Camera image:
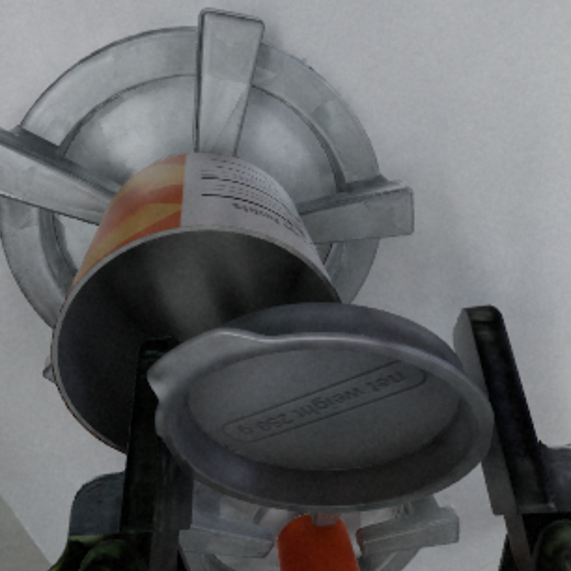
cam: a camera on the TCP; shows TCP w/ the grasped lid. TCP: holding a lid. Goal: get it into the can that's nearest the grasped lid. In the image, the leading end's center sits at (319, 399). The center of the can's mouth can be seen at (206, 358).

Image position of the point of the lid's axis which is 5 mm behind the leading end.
(320, 421)
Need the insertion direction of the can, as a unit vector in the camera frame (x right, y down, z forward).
[-0.14, -0.39, 0.91]
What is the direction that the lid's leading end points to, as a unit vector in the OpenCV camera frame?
[0.05, -0.62, 0.78]
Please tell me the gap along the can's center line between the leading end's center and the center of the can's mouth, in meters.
0.0099 m
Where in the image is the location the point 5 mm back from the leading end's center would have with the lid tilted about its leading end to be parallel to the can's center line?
(325, 416)
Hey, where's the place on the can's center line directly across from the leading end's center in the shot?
(207, 389)
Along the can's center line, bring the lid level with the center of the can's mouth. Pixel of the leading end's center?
(310, 369)
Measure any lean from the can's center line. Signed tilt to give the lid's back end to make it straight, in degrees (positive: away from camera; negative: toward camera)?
-14.1°
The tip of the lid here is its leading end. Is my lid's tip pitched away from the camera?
No.
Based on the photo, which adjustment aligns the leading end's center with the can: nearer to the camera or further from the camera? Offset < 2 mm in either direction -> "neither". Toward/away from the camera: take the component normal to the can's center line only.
nearer
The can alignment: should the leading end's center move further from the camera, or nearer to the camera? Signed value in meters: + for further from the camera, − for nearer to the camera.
-0.0086
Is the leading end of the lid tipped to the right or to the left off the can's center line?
right
